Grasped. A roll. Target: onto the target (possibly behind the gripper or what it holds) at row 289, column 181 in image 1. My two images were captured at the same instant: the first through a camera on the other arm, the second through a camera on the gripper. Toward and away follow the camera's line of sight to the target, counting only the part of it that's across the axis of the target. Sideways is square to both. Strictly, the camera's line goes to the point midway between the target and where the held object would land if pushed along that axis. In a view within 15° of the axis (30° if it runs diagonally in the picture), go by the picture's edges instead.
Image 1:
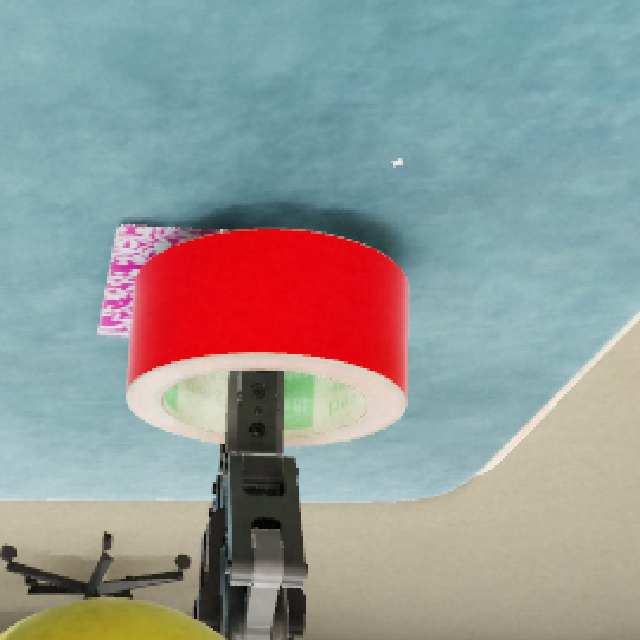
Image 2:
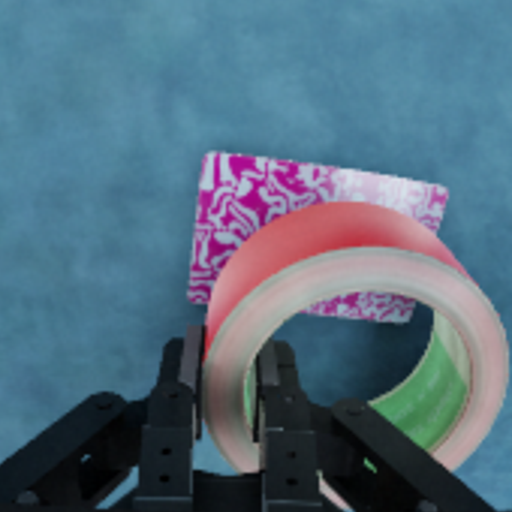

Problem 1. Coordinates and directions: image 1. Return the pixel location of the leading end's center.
(268, 292)
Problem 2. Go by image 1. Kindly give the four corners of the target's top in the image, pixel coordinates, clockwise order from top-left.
(118, 225), (282, 233), (233, 341), (99, 335)
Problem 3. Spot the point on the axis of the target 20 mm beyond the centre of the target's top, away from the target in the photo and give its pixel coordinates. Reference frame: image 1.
(182, 336)
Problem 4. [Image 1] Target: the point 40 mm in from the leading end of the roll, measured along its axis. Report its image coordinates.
(263, 393)
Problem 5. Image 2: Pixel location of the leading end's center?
(340, 329)
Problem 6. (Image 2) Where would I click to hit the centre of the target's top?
(317, 244)
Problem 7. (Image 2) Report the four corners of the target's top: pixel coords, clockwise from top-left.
(203, 153), (449, 188), (409, 322), (187, 302)
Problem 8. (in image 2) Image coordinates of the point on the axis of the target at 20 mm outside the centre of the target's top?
(327, 269)
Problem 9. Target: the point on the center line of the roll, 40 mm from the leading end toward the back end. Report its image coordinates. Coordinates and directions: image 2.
(358, 389)
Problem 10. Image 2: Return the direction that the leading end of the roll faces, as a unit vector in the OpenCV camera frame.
[0.01, -0.55, 0.84]
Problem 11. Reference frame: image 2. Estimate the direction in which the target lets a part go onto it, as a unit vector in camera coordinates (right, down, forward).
[-0.04, -0.60, 0.80]
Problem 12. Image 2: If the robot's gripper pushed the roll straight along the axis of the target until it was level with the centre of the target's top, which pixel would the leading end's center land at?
(336, 319)
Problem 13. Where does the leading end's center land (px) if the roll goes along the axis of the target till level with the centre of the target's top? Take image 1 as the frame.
(268, 275)
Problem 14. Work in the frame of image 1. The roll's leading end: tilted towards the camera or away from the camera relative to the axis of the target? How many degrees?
towards, 2.7°
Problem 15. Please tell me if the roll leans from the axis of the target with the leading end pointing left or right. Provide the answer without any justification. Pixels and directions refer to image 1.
right
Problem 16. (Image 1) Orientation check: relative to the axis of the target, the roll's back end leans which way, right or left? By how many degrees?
left, 3.9°
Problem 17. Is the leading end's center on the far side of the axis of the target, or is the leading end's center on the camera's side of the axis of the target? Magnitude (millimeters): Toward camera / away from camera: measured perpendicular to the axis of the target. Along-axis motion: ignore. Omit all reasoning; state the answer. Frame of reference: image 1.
camera's side, 7.5 mm
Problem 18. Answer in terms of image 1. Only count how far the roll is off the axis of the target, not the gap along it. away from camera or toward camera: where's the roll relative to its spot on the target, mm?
toward camera, 7.5 mm
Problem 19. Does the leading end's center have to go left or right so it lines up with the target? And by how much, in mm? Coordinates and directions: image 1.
left, 32.4 mm
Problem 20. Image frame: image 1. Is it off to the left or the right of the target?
right
